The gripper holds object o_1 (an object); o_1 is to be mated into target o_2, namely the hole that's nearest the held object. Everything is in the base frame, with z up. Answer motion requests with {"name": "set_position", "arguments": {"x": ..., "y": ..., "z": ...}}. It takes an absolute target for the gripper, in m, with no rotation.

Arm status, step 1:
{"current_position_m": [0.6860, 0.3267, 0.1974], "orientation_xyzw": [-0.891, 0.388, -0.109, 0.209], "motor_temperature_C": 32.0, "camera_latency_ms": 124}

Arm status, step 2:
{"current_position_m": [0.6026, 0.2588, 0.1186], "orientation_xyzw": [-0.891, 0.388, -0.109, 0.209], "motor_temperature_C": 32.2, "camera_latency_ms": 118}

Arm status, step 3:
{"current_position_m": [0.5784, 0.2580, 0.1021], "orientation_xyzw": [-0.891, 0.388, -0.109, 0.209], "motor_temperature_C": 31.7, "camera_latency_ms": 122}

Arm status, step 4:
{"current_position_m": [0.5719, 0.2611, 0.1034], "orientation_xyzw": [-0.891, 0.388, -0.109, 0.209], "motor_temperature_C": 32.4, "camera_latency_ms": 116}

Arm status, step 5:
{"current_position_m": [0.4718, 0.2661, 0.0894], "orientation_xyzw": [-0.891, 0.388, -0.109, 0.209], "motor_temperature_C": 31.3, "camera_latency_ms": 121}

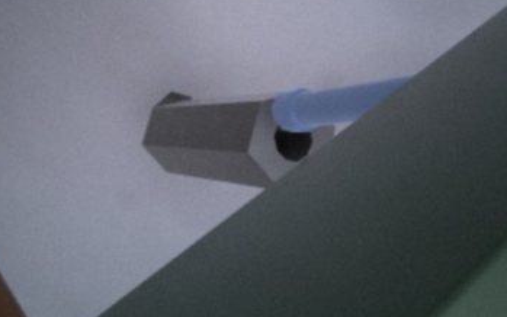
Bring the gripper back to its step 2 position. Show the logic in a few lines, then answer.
Now at [0.4718, 0.2661, 0.0894]
Move by [0.1308, -0.0073, 0.0292]
x: 0.4718 + 0.1308 = 0.6026
y: 0.2661 - 0.0073 = 0.2588
z: 0.0894 + 0.0292 = 0.1186
Final answer: {"name": "set_position", "arguments": {"x": 0.6026, "y": 0.2588, "z": 0.1186}}
